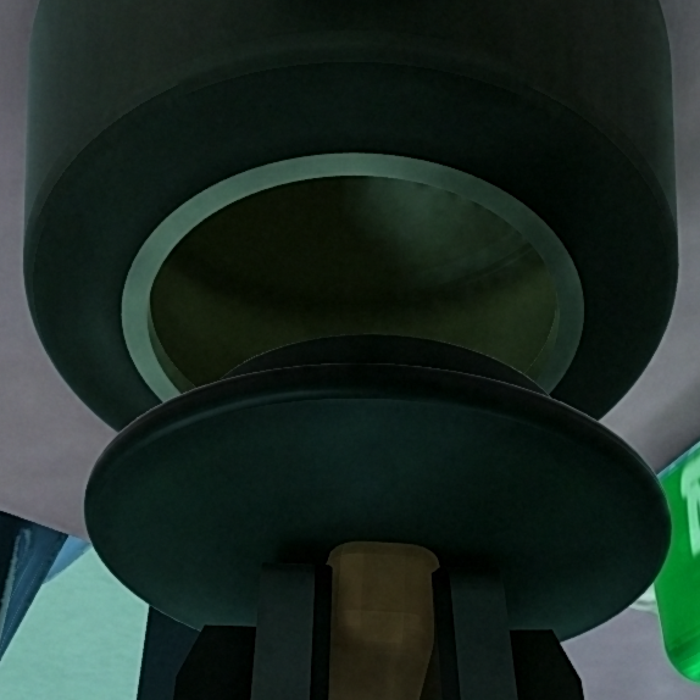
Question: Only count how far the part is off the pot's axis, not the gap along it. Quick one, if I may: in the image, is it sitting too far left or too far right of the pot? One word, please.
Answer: right
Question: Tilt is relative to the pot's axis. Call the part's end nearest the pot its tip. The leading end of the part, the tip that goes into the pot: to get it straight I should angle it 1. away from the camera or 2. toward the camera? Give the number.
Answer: 1
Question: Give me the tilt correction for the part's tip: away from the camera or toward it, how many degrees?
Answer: Away from the camera, 4°
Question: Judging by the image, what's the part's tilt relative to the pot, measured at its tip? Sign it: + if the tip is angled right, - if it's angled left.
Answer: 4°
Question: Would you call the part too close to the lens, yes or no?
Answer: Yes
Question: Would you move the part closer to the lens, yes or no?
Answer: No
